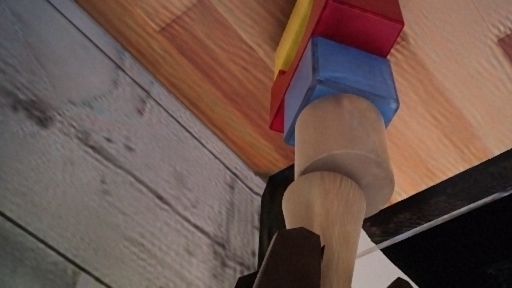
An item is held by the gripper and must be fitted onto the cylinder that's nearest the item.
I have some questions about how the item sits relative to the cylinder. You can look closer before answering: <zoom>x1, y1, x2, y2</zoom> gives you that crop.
<zoom>200, 58, 430, 288</zoom>
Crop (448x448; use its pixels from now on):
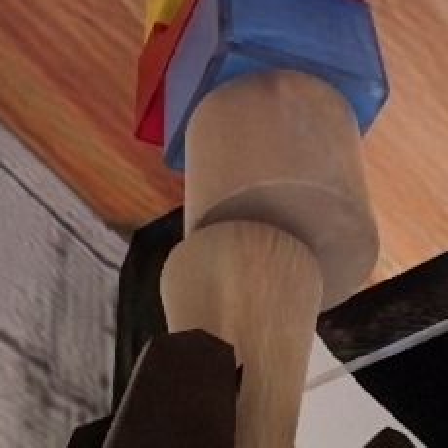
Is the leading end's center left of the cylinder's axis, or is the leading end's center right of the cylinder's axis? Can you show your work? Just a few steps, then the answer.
Leading end at (240, 285), cylinder at (281, 255)
Gap along the axis ≈ 3.3 mm
Pushed straight on, it lands at (240, 270)
Its miss has a component of 42.4 px left
Scale that way ≈ 6.61 px/mm
Offset = 42.4 / 6.61 = 6.4 mm
Final answer: left
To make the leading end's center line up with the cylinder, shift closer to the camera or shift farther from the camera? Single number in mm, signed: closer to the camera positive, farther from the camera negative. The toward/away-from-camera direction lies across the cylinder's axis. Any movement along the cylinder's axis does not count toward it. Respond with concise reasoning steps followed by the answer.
Leading end at (240, 285), cylinder at (281, 255)
Gap along the axis ≈ 3.3 mm
Pushed straight on, it lands at (240, 270)
Its miss has a component of 12.1 px farther from the camera
Scale that way ≈ 4.73 px/mm
Offset = 12.1 / 4.73 = 2.6 mm
Final answer: +2.6
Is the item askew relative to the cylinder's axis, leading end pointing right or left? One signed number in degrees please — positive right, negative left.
+1
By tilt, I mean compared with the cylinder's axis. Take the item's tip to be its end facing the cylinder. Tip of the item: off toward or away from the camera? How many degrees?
Away, 8°
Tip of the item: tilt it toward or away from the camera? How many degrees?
Toward, 8°
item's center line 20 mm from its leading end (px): (241, 374)
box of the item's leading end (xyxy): [160, 218, 322, 347]
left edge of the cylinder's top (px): (184, 261)
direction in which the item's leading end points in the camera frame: [0.09, -0.53, 0.85]
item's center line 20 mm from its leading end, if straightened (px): (246, 388)
